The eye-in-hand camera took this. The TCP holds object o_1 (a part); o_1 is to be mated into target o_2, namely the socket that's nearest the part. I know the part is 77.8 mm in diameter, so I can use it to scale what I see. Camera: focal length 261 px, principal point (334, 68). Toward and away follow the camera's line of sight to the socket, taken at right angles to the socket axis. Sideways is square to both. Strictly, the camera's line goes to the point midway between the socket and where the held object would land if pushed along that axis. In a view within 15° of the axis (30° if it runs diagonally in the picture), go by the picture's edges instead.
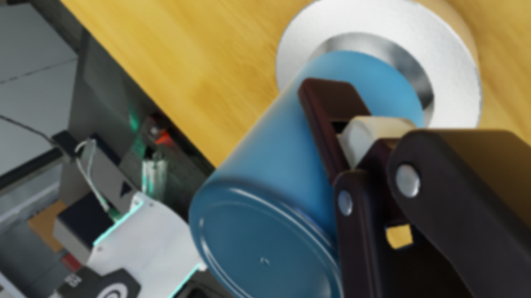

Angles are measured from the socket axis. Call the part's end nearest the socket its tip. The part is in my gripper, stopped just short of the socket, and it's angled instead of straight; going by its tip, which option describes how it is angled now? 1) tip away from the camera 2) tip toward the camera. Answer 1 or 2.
1

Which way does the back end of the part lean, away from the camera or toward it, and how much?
Toward the camera, 6 degrees.

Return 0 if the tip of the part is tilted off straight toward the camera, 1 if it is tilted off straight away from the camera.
1

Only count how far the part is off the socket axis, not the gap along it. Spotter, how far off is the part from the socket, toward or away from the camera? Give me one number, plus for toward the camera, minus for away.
-5.6 mm
